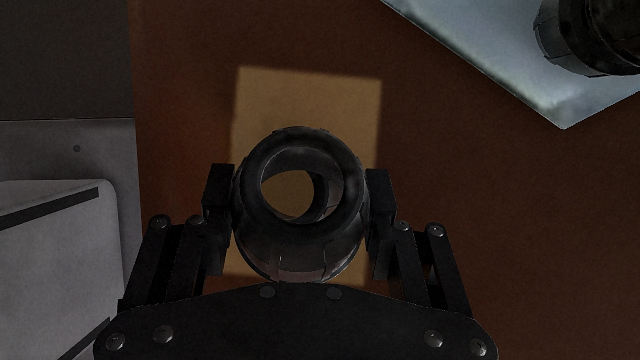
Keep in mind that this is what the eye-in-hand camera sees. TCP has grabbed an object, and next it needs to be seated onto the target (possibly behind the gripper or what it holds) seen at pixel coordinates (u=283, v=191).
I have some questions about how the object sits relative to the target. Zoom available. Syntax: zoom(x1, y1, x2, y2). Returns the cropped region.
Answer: zoom(160, 90, 420, 350)
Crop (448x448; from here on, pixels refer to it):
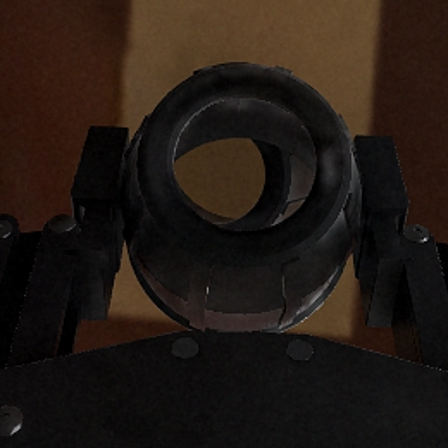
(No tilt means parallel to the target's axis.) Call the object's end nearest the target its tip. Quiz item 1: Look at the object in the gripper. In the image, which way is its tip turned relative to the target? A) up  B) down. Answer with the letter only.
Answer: B
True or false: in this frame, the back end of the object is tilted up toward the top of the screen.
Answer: True
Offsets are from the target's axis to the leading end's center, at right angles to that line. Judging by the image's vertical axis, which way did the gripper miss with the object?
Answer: Down
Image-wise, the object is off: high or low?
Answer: Low
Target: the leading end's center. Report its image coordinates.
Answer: [238, 227]
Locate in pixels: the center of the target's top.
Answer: [213, 174]
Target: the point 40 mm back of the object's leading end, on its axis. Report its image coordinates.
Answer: [244, 169]
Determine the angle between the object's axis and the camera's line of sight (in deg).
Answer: 14°
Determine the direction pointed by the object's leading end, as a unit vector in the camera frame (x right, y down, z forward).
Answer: [-0.06, 0.32, 0.95]
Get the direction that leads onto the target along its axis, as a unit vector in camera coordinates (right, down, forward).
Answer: [0.08, -0.14, 0.99]
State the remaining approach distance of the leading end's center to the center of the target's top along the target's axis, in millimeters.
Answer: Unclear when looking along the axis: about 0 to 16 mm. A side view would settle it.
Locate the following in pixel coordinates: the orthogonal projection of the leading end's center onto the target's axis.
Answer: [204, 184]
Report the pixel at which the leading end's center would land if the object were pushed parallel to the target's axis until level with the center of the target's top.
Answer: [245, 215]
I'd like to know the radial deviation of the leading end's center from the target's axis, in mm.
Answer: 11.6 mm
